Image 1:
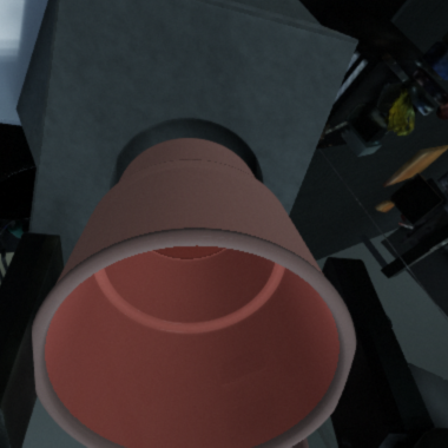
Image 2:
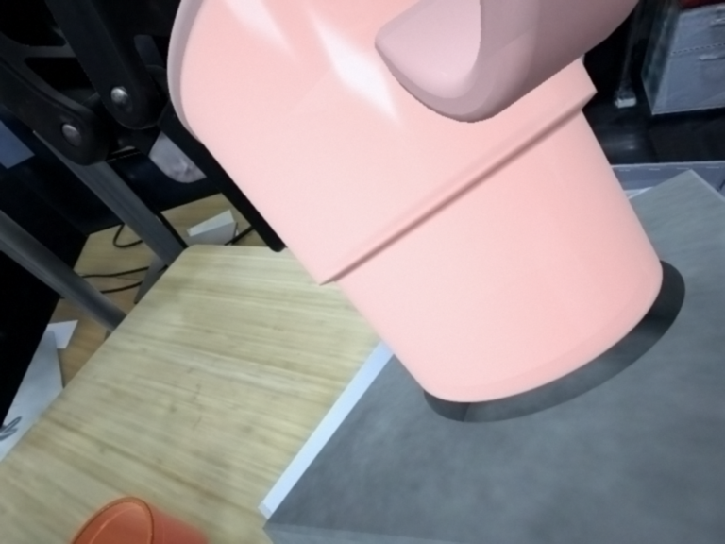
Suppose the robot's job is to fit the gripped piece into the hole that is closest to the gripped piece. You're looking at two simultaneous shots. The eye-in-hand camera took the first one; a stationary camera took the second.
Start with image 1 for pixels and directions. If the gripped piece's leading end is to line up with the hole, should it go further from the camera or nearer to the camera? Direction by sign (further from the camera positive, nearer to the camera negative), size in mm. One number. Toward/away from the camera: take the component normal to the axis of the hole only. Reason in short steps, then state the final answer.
Image 1: leading end at [187, 202], hole at [186, 191]
Image 2: leading end at [523, 322], hole at [528, 329]
Let g be the gap along the axis, d the offset away from image 1's camera, and s the offset to the right in image 1
s ≈ 0.3 mm
In image 1 it looks 3.7 mm out along the axis: 0.46 g + 0.89 d = 3.7
In image 2 it looks 1.5 mm out along the axis: 0.91 g - 0.4 d - 0.07 s = 1.5
Solving: g = 2.9 mm, d = 2.7 mm
=> -2.7
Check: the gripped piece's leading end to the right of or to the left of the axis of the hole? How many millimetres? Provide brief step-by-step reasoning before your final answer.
Leading end at [187, 202], hole at [186, 191]
Gap along the axis ≈ 2.8 mm
Pushed straight in, it lands at [187, 198]
Its miss has a component of 0.9 px to the right
Scale that way ≈ 2.99 px/mm
Offset = 0.9 / 2.99 = 0.3 mm
=> 0.3 mm right
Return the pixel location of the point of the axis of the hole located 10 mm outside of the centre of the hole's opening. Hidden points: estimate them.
[186, 206]
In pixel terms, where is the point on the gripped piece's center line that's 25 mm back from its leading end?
[189, 246]
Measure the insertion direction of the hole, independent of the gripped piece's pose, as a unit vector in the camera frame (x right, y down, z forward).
[-0.01, -0.41, 0.91]
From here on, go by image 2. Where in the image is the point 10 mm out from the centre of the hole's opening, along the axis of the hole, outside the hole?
[500, 289]
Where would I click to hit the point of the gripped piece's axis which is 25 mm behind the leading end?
[451, 218]
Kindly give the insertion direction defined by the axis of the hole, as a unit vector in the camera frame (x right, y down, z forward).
[0.58, 0.81, 0.04]
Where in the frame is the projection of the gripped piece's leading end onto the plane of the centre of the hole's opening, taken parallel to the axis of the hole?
[531, 334]
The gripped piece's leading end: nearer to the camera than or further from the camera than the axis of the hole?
nearer
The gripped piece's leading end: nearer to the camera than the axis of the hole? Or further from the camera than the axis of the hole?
nearer
